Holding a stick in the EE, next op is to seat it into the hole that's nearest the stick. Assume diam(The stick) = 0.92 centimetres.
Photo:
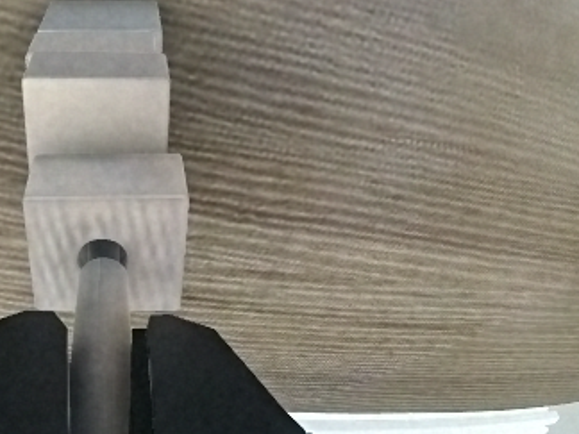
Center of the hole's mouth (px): [102, 260]
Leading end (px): [103, 278]
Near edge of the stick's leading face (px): [104, 256]
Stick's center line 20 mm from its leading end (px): [101, 343]

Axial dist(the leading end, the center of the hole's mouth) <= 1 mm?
No
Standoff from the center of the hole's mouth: 5.4 mm
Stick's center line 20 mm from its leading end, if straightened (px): [99, 359]
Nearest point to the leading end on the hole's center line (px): [101, 278]
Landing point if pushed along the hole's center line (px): [104, 259]

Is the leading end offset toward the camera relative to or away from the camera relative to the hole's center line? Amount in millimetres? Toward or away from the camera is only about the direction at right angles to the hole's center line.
Toward, 0.2 mm

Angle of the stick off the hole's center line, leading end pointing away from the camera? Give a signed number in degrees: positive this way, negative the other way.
10
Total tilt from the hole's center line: 10°
